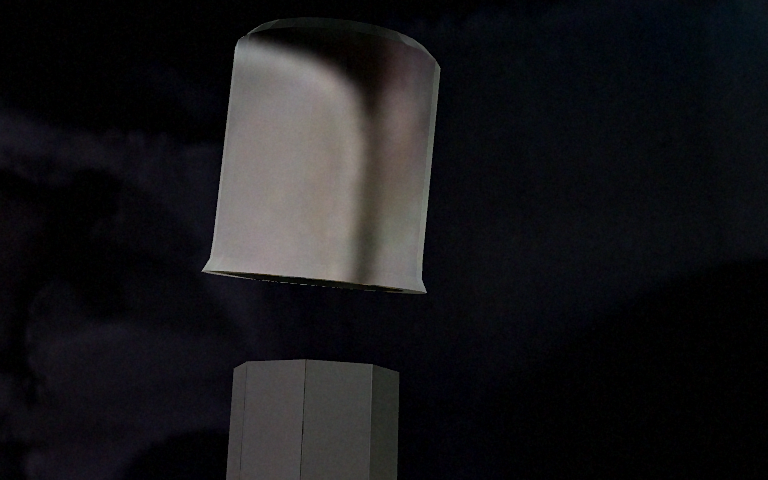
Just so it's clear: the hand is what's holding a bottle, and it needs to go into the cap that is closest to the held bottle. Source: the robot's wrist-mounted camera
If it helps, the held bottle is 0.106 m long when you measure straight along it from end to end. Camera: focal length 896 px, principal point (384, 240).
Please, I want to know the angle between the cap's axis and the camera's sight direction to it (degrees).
88.1
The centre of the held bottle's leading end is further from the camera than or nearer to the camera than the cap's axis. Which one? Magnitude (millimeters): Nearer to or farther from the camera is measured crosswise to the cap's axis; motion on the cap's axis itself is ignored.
Can't tell exactly from this view: probably between 4.0 mm nearer and 10.0 mm further. I'd look again from closer, or from another side.
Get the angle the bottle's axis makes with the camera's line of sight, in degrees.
82.7
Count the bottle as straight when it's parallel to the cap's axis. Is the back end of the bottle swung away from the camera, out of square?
No
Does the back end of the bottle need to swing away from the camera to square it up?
Yes
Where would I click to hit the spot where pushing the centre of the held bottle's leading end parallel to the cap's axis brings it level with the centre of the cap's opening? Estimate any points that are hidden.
(324, 283)
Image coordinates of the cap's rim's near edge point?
(315, 279)
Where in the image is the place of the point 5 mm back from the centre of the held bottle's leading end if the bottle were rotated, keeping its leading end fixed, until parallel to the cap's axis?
(311, 417)
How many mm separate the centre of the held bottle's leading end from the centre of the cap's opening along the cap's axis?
9.0 mm
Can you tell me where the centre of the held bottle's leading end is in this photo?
(316, 369)
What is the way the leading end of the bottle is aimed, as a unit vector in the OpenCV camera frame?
[0.02, -0.96, 0.27]
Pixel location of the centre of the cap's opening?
(315, 282)
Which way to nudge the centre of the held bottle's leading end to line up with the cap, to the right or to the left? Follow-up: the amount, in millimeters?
1.0 mm left
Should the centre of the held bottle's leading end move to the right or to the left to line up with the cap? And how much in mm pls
1.0 mm left
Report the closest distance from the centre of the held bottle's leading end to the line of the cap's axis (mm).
1.2
